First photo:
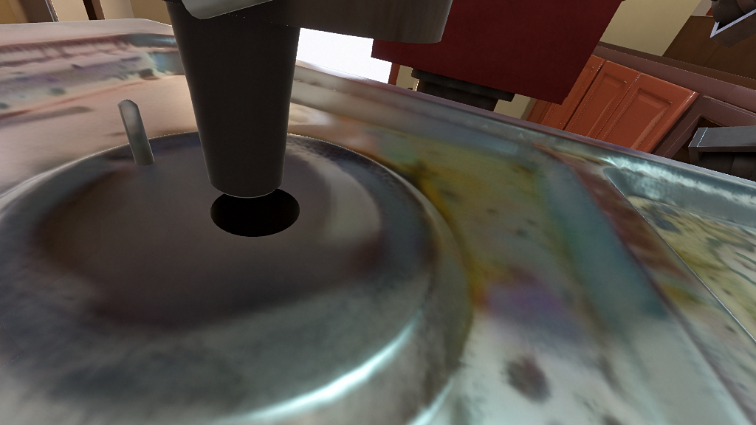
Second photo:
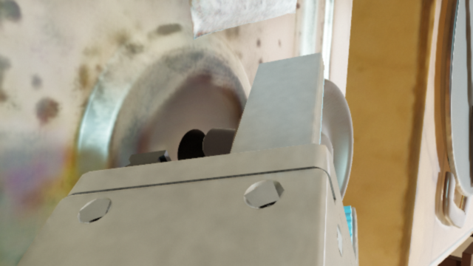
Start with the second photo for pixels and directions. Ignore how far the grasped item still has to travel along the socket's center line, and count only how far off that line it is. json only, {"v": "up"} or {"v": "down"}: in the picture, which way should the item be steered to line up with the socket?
{"v": "down"}
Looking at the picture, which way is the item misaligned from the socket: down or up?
Up
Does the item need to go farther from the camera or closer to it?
Farther from the camera, by 2.1 mm.
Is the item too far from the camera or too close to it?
Too close to the camera, by 2.1 mm.
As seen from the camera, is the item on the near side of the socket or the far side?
near
